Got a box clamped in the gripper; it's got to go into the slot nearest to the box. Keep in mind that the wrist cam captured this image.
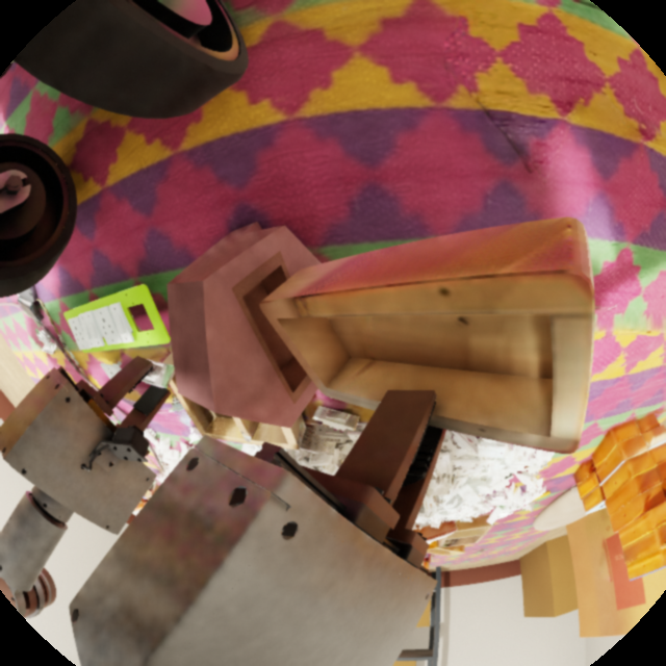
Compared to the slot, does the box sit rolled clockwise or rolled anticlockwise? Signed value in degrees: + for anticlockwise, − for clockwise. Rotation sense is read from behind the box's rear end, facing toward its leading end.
2

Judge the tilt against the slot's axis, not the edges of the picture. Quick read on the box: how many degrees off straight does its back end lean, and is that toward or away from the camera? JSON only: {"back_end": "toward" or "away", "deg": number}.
{"back_end": "toward", "deg": 18}

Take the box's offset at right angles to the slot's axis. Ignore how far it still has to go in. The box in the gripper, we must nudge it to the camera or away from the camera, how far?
To the camera, 3 mm.

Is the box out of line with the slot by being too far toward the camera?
No

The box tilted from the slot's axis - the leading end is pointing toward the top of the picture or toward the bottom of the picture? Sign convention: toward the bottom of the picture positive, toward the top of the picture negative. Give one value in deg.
2
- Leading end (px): (309, 336)
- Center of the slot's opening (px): (286, 332)
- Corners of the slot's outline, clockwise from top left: (242, 297), (281, 264), (319, 358), (293, 393)
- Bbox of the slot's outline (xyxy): [242, 264, 319, 393]
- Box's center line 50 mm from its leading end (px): (362, 339)
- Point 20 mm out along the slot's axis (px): (308, 335)
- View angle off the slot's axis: 48°
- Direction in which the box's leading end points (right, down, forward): [-0.63, -0.03, 0.77]
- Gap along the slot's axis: 18 mm
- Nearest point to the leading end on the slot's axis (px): (306, 335)
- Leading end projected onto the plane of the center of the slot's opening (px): (289, 333)
